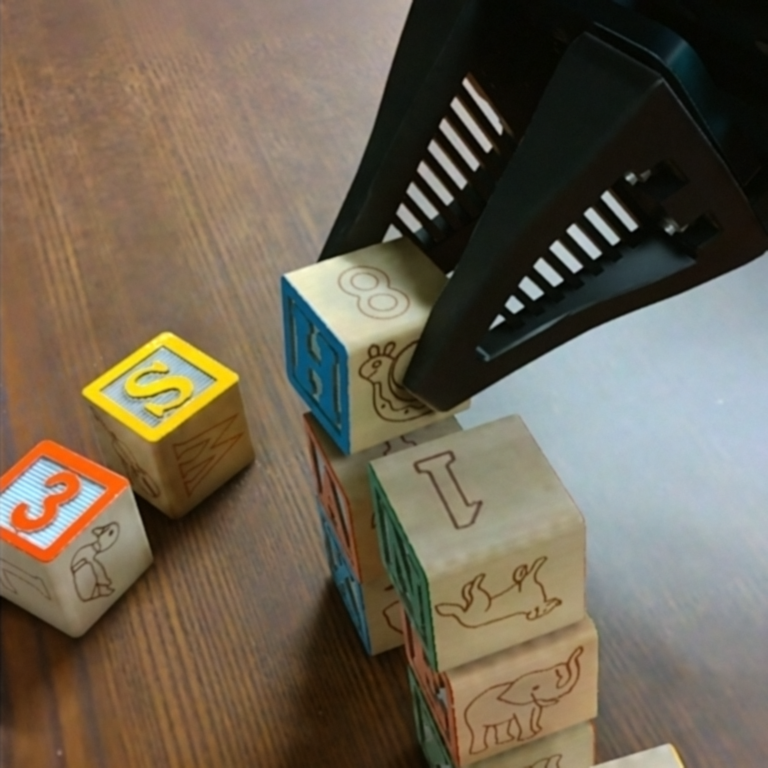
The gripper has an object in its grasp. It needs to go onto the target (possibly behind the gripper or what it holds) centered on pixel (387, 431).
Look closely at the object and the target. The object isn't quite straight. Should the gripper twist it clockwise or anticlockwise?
clockwise
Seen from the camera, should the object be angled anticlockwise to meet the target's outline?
No
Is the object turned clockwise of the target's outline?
No.
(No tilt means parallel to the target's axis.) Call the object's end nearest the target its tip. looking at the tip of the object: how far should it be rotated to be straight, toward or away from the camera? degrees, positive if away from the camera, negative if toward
+3°
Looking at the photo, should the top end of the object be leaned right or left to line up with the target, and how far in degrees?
Left, 5°
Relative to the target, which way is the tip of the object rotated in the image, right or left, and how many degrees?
Left, 5 degrees
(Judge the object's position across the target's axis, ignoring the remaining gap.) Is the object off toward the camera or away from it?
away
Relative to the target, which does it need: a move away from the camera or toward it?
toward
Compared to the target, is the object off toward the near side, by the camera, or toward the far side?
Toward the far side, 8 mm.
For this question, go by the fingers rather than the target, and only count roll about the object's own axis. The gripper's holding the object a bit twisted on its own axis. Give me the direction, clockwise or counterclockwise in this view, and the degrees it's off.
Clockwise, 5°
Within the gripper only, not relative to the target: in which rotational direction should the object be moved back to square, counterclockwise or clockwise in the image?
Counterclockwise
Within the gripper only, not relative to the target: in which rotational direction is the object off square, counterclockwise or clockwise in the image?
Clockwise
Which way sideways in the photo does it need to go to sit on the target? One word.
right
